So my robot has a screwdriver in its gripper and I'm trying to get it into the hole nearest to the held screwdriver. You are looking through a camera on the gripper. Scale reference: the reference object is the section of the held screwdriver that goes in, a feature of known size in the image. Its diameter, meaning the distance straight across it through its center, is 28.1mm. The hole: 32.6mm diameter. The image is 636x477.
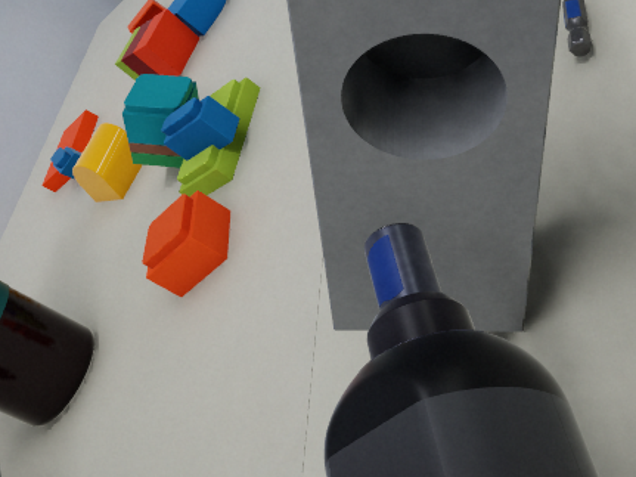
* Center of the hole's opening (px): (423, 100)
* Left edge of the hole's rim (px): (340, 100)
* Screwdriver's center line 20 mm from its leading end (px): (423, 346)
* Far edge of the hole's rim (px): (422, 159)
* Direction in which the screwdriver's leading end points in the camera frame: [-0.20, -0.71, 0.67]
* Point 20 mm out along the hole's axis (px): (424, 173)
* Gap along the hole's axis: 34.9 mm
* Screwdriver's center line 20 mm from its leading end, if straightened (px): (390, 344)
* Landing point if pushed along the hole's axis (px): (397, 104)
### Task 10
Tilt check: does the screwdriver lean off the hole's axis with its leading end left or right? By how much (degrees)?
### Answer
14 degrees left
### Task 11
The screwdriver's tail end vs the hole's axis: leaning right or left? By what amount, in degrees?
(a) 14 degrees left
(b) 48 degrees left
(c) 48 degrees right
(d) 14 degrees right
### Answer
d
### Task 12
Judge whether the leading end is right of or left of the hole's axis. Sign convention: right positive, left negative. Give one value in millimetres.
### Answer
-5.2
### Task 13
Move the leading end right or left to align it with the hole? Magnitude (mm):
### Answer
5.2 mm right
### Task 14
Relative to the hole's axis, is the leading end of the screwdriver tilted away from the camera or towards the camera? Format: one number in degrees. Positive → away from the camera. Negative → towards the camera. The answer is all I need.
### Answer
-4
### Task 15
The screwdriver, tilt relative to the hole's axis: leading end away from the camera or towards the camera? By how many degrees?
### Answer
4 degrees towards
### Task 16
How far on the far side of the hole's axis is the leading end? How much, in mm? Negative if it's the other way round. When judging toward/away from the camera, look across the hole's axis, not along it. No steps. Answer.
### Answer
+1.1
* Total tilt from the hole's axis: 15 degrees
